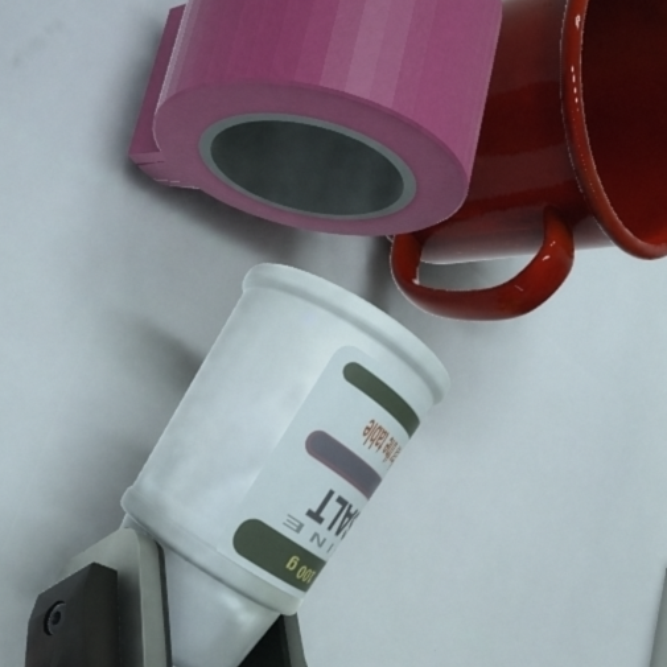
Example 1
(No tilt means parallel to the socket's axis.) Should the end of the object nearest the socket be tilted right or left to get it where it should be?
left
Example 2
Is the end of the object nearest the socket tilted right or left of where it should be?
right
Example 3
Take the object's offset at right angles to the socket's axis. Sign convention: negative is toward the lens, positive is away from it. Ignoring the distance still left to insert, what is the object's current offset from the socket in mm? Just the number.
-19.5
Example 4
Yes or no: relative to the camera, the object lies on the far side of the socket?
No
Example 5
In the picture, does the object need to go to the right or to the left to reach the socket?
It needs to go to the left.
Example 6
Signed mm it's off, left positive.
-16.5 mm
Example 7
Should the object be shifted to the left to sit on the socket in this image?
Yes
